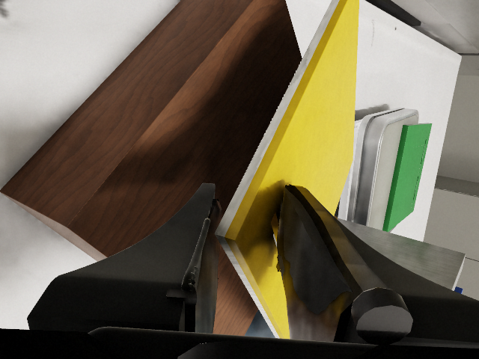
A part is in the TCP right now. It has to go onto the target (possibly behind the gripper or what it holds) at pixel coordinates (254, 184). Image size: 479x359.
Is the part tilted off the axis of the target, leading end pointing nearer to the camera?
yes
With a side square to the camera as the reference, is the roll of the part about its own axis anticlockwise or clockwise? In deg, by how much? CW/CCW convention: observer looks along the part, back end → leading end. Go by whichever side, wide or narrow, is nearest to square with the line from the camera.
clockwise, 32°
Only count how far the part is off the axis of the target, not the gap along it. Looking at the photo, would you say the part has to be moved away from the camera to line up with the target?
No
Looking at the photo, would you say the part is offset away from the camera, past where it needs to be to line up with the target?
Yes
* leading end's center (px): (307, 179)
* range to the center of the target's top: 17.9 cm
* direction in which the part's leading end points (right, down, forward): [-0.89, -0.22, 0.40]
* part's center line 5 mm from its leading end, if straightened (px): (317, 181)
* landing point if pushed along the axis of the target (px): (264, 169)
